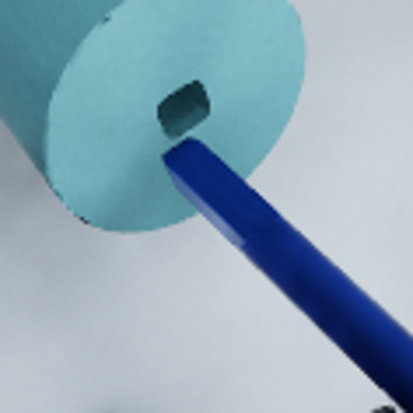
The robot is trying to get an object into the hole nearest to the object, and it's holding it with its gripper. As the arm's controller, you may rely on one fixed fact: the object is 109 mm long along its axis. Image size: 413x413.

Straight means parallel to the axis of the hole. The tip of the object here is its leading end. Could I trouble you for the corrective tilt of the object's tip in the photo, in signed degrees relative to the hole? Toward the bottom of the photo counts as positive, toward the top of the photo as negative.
-2°
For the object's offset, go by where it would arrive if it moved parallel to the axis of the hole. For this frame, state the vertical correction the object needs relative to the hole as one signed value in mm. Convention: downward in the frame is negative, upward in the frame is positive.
+7.1 mm
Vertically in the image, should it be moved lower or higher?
Higher
